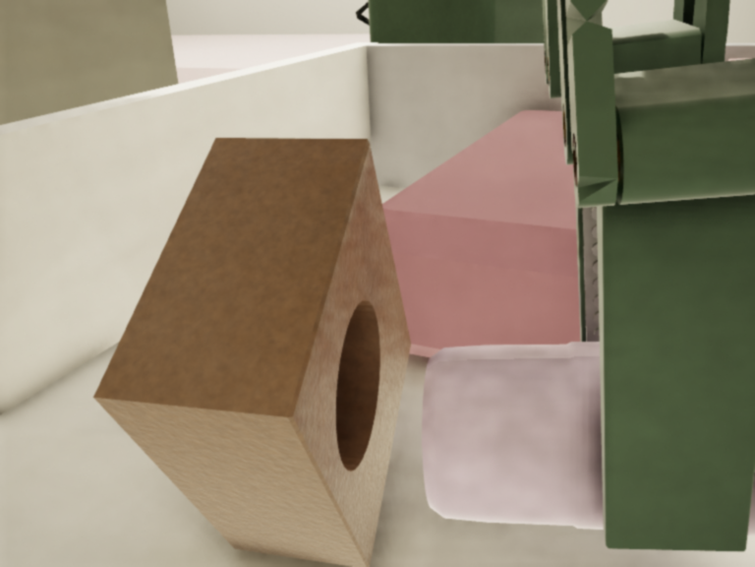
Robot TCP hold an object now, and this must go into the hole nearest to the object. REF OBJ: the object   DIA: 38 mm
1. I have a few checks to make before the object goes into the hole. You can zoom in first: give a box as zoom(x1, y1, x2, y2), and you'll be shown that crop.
zoom(240, 157, 650, 567)
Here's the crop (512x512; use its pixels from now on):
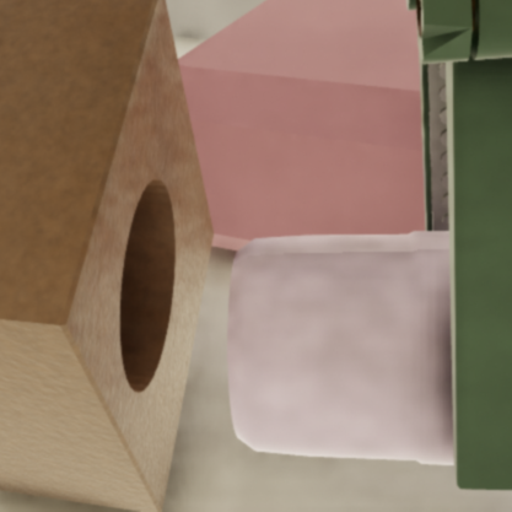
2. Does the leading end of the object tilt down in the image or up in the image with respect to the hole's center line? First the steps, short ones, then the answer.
Leading end at (240, 342)
30 mm back along its center line: (417, 344)
If it were straight, that would be at (417, 360)
The difference has a component of 15.4 px up in the image
At about 6.06 px/mm, that's 15.4 / 6.06 = 2.5 mm
Its tail end leans asin(2.5 / 30) = 5° that way, so its leading end points down in the image
Final answer: down
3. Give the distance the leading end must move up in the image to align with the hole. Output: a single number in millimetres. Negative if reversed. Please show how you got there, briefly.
Leading end at (240, 342), hole at (150, 284)
Gap along the axis ≈ 17.8 mm
Pushed straight in, it lands at (141, 332)
Its miss has a component of 48.6 px down in the image
Scale that way ≈ 5.57 px/mm
Offset = 48.6 / 5.57 = 8.7 mm
Final answer: +8.7
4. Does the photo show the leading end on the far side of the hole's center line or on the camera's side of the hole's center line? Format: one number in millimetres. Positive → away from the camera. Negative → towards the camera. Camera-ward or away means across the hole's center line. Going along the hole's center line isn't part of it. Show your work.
Leading end at (240, 342), hole at (150, 284)
Gap along the axis ≈ 17.8 mm
Pushed straight in, it lands at (141, 332)
Its miss has a component of 4.0 px towards the camera
Scale that way ≈ 1.35 px/mm
Offset = 4.0 / 1.35 = 3.0 mm
Final answer: -3.0
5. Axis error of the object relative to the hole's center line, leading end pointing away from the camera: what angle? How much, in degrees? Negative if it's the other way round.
-1
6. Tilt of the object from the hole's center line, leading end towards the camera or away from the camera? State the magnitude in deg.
towards, 1°
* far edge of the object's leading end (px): (250, 341)
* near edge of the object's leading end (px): (226, 343)
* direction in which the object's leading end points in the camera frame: [-0.98, 0.03, 0.20]
